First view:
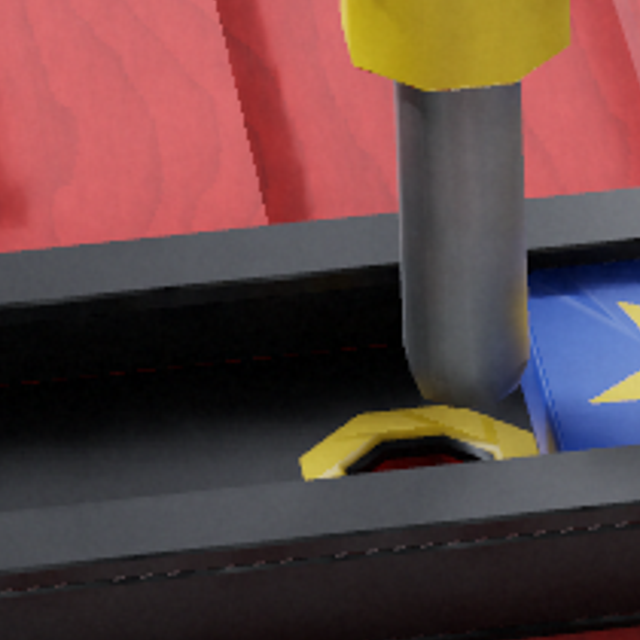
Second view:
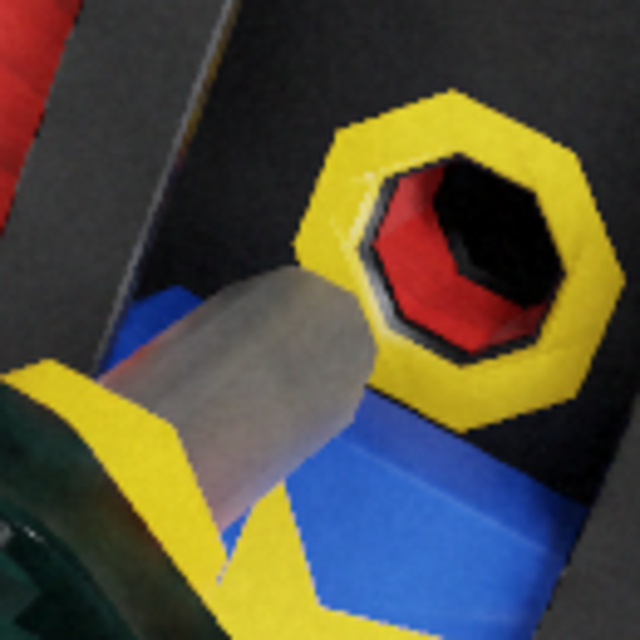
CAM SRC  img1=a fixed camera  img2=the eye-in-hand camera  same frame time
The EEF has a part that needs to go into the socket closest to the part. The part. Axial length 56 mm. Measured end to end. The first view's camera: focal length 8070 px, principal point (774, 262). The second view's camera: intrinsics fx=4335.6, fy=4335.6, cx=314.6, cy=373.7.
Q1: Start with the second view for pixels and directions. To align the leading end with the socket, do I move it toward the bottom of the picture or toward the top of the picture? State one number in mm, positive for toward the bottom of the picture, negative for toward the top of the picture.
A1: -1.8

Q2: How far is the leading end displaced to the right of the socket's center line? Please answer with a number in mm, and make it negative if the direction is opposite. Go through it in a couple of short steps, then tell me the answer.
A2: Leading end at (312, 336), socket at (456, 263)
Gap along the axis ≈ 9.7 mm
Pushed straight in, it lands at (383, 284)
Its miss has a component of 73.5 px left
Scale that way ≈ 16.99 px/mm
Offset = 73.5 / 16.99 = 4.3 mm
=> -4.3
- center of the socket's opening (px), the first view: (423, 472)
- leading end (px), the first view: (467, 385)
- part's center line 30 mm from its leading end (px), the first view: (455, 36)
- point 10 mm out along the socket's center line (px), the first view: (418, 362)
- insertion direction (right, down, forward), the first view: [0.01, 0.85, 0.53]
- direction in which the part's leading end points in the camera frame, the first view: [0.01, 0.86, 0.51]
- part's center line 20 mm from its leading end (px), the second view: (152, 460)
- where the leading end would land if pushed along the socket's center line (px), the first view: (471, 492)
